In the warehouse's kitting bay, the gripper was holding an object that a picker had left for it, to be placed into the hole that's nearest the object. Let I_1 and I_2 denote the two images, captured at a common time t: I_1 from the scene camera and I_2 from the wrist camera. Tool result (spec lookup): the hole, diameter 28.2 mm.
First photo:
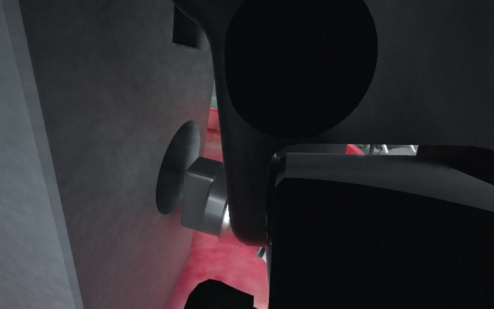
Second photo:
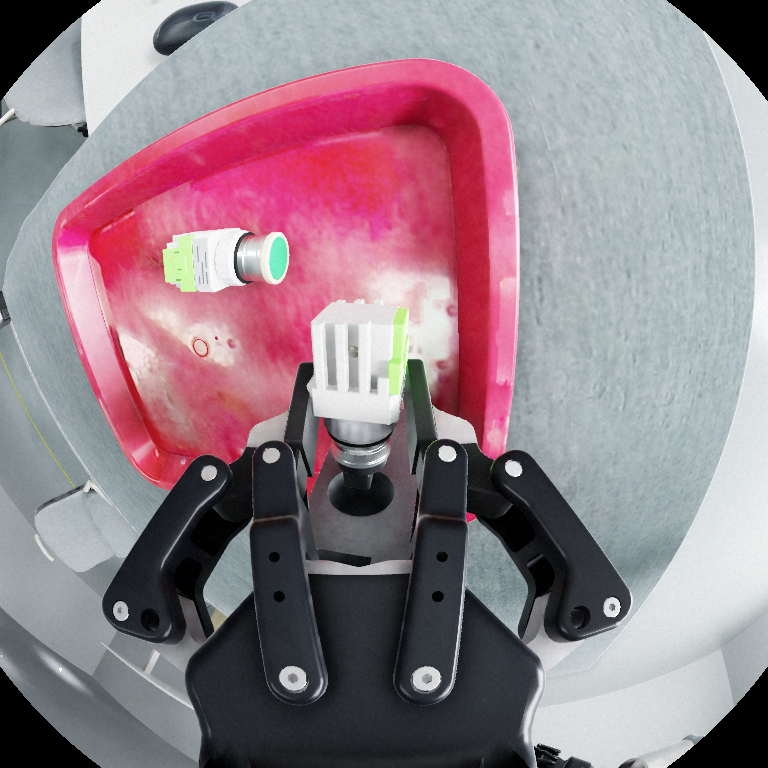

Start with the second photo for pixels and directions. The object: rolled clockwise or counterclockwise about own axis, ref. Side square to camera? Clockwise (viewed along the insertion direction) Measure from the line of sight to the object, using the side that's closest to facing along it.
clockwise
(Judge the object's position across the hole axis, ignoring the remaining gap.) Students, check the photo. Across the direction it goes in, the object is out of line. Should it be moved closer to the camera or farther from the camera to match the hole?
Closer
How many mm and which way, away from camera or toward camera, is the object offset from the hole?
8.9 mm away from the camera.
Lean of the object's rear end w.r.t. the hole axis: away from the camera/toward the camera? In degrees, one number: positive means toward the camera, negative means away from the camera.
1
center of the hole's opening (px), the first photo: (182, 167)
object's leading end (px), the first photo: (188, 190)
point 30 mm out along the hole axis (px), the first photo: (280, 194)
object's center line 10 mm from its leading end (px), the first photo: (218, 198)
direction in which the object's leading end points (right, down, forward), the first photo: [-0.97, -0.25, 0.07]
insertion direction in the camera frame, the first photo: [-0.96, -0.26, 0.06]
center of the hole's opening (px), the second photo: (360, 490)
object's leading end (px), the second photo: (361, 472)
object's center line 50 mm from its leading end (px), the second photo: (359, 369)
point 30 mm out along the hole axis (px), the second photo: (359, 434)
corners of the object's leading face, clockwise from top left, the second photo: (353, 454), (377, 457), (369, 491), (343, 487)
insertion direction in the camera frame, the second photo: [-0.02, 0.88, 0.48]
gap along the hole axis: 2.3 mm
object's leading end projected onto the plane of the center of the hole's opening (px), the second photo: (361, 475)
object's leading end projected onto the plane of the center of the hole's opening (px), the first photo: (181, 188)
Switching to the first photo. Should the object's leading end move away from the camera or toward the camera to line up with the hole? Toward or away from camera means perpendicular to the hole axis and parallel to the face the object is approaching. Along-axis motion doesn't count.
toward
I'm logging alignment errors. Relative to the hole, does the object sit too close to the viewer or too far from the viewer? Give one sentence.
It sits too far from the viewer.
